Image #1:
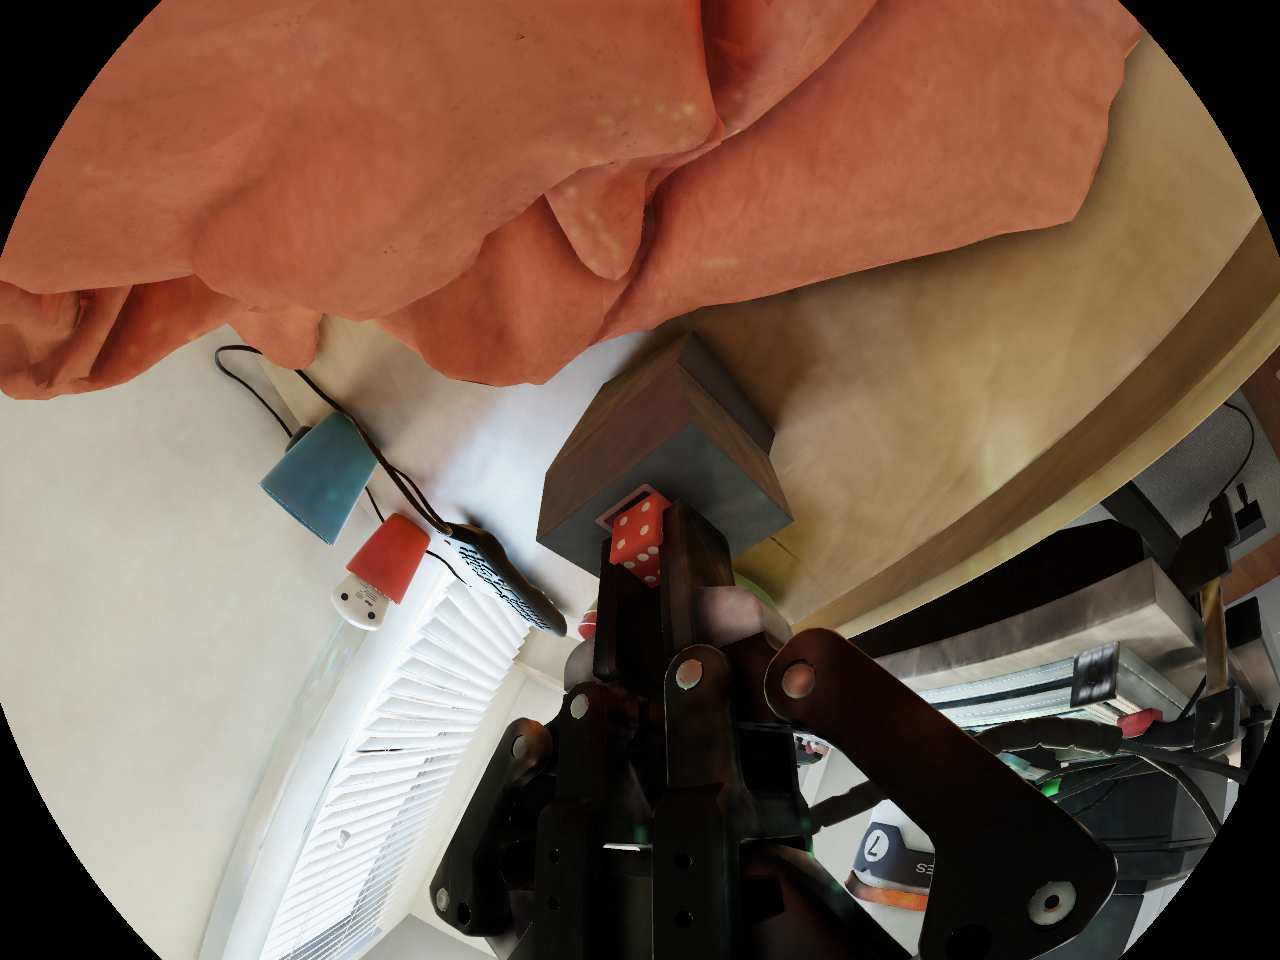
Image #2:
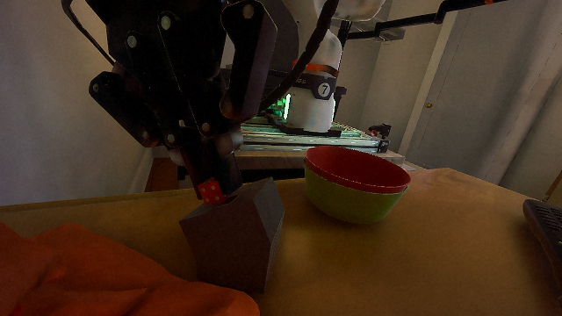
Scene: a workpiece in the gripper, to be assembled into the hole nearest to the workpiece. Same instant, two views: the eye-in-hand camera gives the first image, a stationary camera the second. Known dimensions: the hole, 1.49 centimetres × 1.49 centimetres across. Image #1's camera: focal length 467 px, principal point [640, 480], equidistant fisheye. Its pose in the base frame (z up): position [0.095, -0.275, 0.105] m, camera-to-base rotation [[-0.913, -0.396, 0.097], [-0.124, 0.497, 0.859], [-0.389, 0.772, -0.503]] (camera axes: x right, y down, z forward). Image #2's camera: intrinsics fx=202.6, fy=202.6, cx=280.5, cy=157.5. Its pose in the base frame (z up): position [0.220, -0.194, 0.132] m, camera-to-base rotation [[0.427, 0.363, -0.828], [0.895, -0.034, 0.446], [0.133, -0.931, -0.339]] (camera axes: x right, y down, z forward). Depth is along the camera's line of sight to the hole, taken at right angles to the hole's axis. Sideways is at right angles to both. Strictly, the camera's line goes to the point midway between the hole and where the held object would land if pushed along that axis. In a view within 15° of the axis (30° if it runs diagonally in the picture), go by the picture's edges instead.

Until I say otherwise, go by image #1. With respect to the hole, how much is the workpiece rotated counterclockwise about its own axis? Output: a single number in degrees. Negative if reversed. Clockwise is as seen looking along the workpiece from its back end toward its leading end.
0.3
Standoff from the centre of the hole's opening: 3 mm
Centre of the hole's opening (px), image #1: [643, 520]
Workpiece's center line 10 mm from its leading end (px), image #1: [652, 550]
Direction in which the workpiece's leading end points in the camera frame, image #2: [0.28, 0.94, 0.21]
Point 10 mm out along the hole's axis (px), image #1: [646, 549]
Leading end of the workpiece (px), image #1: [653, 519]
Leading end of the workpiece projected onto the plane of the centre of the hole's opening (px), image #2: [221, 202]

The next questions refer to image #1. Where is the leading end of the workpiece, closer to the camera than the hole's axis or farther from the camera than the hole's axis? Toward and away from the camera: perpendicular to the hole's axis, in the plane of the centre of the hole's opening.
Closer
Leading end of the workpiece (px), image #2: [219, 198]
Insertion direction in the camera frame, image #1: [-0.05, -0.65, 0.76]
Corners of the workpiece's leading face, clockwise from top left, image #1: [613, 517], [655, 490], [694, 521], [652, 546]

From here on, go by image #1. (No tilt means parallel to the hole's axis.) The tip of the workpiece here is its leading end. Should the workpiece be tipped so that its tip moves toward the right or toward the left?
Its tip should move toward the left.

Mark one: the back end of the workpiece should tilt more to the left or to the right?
right
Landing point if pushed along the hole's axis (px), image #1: [653, 512]
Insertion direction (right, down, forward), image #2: [0.35, 0.93, 0.13]

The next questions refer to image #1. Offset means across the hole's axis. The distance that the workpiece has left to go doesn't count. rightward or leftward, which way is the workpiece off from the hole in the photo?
rightward

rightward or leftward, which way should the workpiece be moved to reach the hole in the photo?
leftward

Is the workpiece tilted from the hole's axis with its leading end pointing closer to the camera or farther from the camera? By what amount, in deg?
0.1° closer

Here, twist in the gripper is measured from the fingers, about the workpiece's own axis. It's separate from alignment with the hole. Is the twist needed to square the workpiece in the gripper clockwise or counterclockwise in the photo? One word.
clockwise

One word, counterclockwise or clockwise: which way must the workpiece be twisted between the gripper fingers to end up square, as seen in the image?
clockwise
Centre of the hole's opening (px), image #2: [225, 200]
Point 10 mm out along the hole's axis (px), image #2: [220, 187]
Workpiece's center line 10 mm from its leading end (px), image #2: [214, 185]
